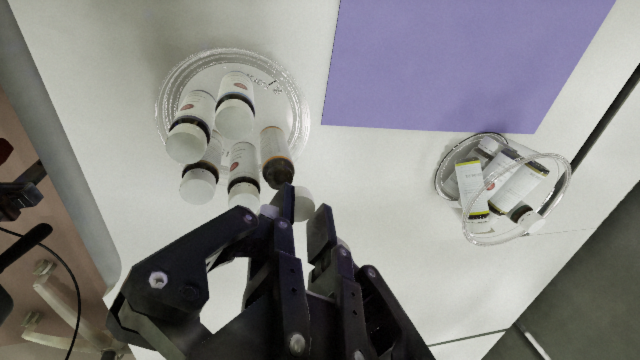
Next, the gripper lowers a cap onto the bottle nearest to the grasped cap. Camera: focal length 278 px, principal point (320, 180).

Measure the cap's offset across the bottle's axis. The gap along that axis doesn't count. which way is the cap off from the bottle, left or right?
right

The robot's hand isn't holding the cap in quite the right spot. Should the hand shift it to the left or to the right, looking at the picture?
It should shift it to the left.

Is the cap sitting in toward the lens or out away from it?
out
